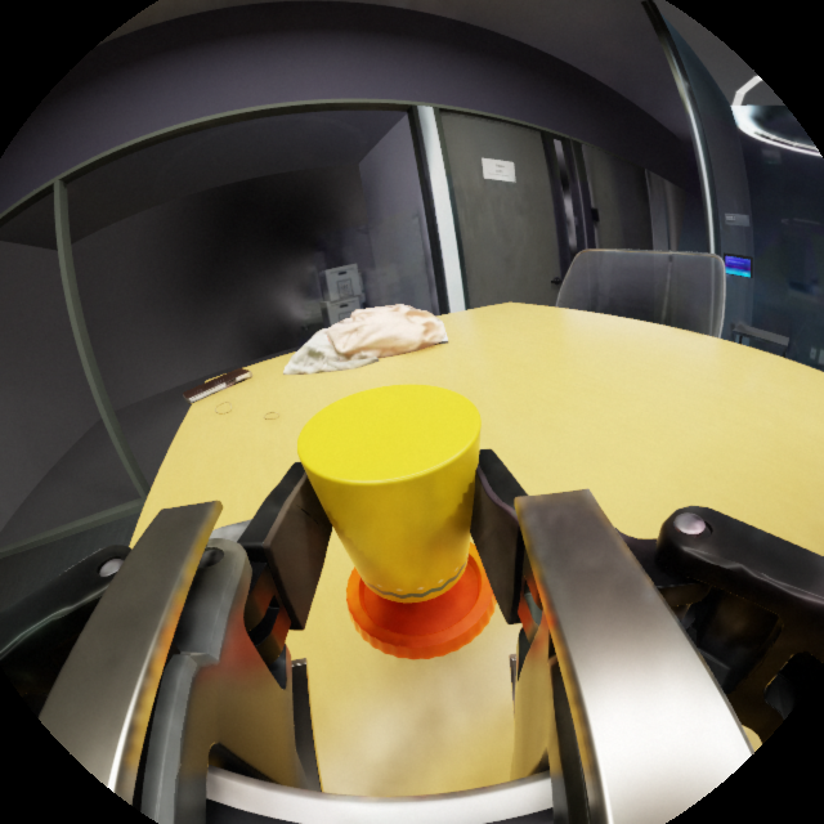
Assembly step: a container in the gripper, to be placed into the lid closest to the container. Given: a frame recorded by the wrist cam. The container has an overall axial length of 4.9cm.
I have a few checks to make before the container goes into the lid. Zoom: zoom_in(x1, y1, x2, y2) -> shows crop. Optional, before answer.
zoom_in(260, 340, 570, 650)
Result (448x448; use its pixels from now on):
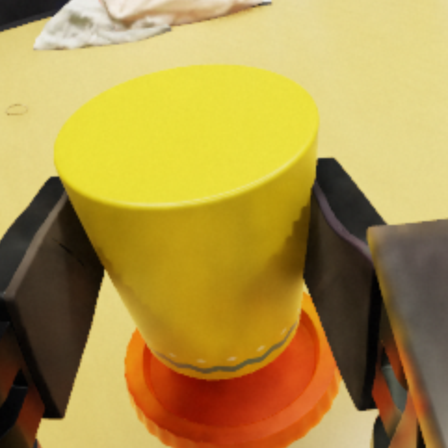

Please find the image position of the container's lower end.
(219, 312)

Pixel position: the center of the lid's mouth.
(229, 349)

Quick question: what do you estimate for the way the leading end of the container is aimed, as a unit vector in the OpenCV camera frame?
[0.12, 0.88, 0.47]

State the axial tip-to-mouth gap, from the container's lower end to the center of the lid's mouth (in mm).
7.8

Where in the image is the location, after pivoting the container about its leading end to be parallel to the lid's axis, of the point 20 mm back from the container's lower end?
(204, 246)

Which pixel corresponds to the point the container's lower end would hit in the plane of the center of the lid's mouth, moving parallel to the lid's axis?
(225, 334)

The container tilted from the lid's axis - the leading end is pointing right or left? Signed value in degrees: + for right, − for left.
-1

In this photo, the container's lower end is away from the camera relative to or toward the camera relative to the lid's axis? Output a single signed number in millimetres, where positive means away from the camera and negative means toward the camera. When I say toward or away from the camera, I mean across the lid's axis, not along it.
4.6

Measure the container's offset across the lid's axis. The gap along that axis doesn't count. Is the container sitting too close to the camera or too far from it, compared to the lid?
Too far

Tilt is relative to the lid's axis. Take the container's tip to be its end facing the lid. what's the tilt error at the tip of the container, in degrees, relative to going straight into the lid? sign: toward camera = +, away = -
-4°

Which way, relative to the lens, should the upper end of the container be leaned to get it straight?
Away from the lens

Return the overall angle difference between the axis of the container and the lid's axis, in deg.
4
